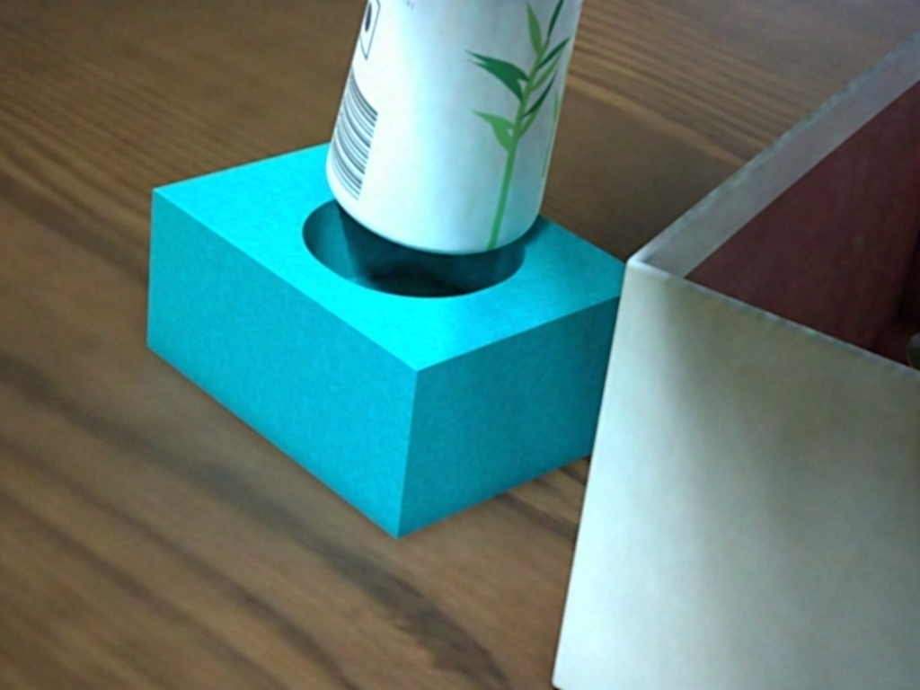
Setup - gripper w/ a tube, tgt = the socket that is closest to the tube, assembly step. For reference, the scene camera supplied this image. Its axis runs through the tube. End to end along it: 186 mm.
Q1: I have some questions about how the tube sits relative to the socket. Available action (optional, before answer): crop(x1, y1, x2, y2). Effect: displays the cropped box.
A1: crop(250, 0, 690, 440)
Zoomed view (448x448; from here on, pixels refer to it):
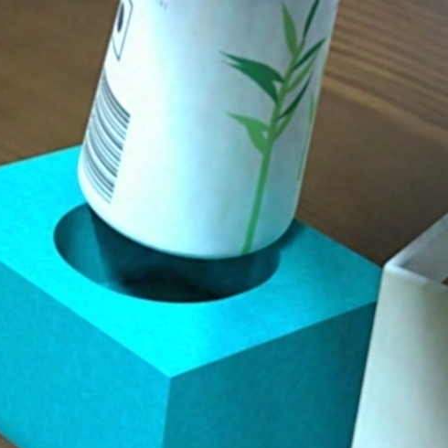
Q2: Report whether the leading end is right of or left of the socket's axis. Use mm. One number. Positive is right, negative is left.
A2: 2.8
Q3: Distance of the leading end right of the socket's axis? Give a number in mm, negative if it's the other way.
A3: 2.8
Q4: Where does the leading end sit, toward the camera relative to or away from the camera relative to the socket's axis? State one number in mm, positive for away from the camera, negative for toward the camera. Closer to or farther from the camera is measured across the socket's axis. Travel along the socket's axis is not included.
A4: 11.4
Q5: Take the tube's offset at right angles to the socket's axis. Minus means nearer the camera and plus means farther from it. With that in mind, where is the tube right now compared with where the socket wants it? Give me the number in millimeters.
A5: +11.4 mm
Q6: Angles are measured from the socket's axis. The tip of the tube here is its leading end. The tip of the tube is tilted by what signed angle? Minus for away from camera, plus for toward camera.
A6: -10°
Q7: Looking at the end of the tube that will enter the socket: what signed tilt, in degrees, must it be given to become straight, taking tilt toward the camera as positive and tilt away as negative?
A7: 10°
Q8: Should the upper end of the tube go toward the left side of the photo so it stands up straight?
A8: Yes
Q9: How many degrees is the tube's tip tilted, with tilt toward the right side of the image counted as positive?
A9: -5°
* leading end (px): (186, 192)
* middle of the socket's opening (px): (167, 244)
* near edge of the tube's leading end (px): (176, 258)
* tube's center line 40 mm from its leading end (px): (221, 39)
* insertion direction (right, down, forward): [-0.11, 0.86, 0.50]
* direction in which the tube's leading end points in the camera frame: [-0.19, 0.74, 0.64]
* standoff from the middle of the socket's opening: 7.5 mm
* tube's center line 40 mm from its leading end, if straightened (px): (206, 21)
